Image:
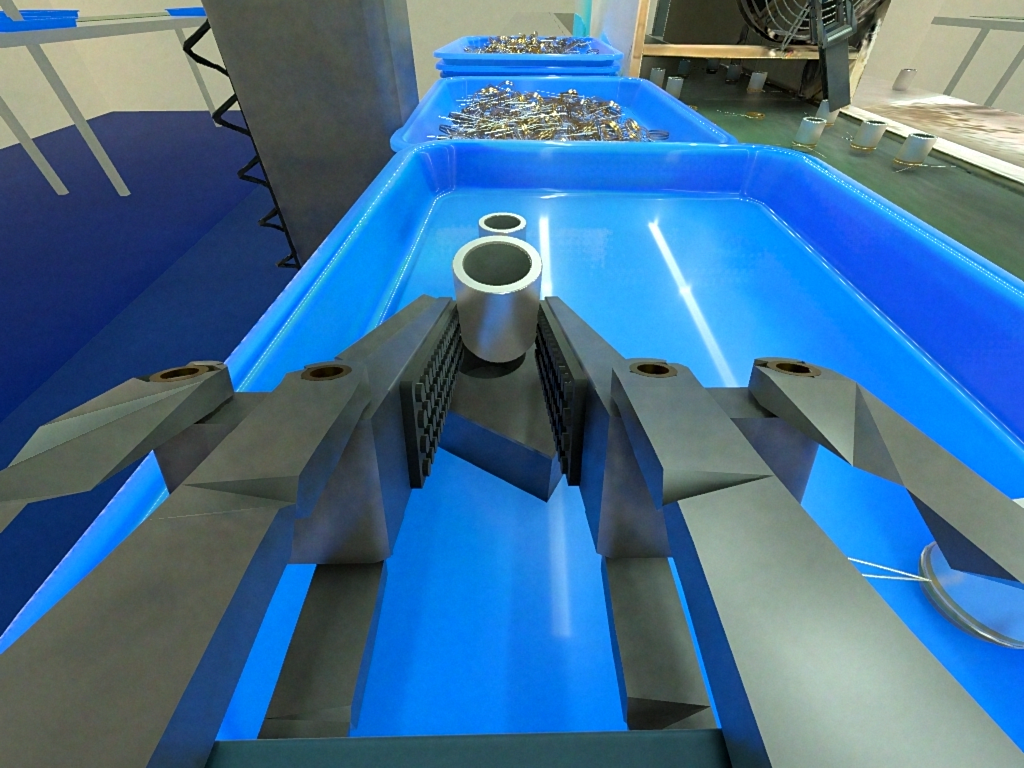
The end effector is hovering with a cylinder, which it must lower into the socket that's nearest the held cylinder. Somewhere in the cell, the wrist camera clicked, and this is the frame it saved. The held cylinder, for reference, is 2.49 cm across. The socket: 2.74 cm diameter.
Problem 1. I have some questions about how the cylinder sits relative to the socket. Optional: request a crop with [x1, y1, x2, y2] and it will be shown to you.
[380, 160, 630, 410]
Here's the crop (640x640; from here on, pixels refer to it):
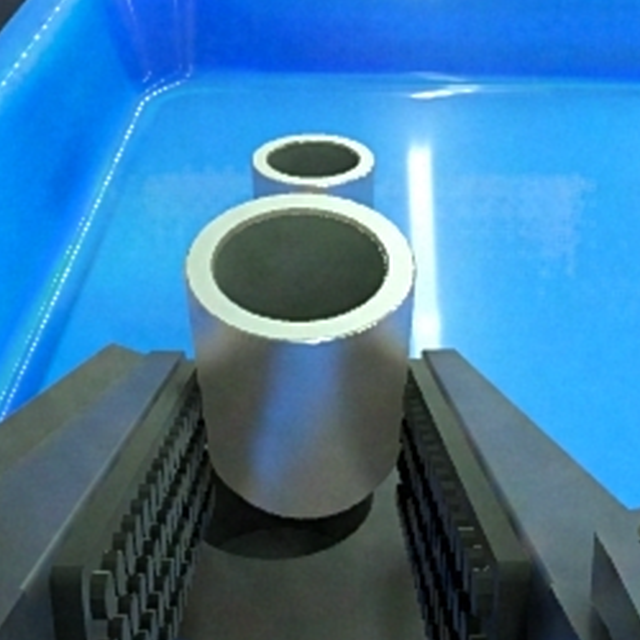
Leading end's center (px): (304, 456)
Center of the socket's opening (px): (276, 493)
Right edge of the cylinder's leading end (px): (385, 454)
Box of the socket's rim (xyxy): [177, 435, 372, 559]
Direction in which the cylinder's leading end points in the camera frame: [-0.01, 0.58, 0.81]
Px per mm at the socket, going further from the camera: 4.5
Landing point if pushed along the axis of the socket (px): (306, 516)
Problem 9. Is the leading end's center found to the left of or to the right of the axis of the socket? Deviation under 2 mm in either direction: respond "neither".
Right
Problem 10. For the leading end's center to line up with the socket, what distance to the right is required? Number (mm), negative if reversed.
-4.1
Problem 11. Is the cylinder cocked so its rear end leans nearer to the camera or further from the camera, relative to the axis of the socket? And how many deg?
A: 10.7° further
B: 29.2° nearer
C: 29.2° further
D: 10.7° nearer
D
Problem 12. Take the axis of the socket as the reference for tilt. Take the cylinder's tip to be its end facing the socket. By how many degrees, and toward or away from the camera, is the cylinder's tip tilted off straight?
10.7 degrees, away from the camera.
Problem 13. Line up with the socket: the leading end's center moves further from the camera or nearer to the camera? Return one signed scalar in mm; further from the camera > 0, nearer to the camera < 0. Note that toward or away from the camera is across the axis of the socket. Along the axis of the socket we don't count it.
+5.2
